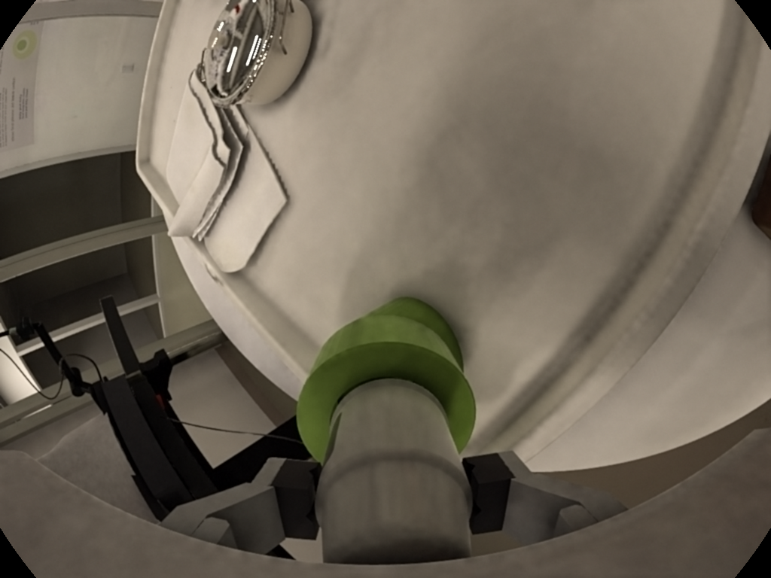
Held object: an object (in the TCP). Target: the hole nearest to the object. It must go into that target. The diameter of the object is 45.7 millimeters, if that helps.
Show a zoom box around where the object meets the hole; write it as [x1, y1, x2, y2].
[240, 238, 580, 578]
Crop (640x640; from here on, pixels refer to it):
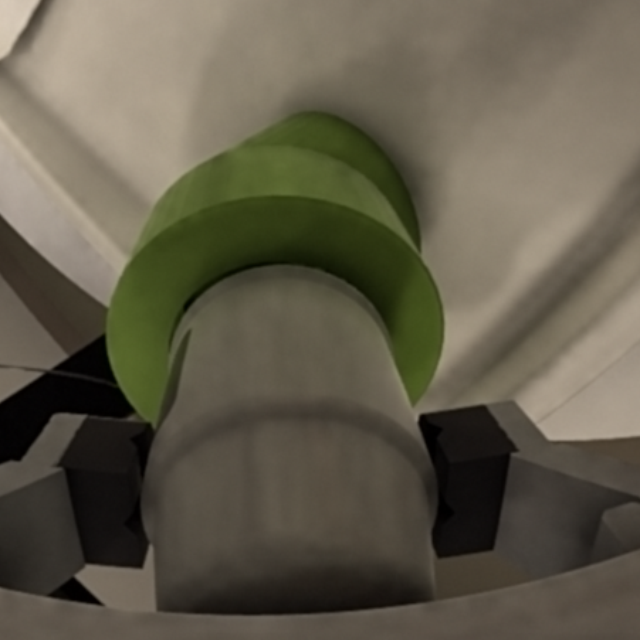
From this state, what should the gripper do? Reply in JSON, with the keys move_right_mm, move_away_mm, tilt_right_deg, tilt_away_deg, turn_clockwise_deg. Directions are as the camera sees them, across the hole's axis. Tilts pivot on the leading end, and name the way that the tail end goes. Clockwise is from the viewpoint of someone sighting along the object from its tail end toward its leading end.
{"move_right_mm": -0.9, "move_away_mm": 1.3, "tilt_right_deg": 0, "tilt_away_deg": 12, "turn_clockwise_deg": 0}
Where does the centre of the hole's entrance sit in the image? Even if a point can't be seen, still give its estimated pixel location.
[276, 354]
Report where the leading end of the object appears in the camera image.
[281, 368]
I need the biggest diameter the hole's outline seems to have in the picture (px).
213 px
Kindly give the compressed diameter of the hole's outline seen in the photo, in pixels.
168 px
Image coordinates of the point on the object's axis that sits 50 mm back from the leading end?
[290, 520]
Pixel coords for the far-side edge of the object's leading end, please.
[286, 458]
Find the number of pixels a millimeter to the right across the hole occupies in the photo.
4.6
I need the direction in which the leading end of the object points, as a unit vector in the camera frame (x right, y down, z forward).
[-0.01, 0.03, 1.00]
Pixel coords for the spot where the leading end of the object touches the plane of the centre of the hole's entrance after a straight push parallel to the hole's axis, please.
[280, 350]
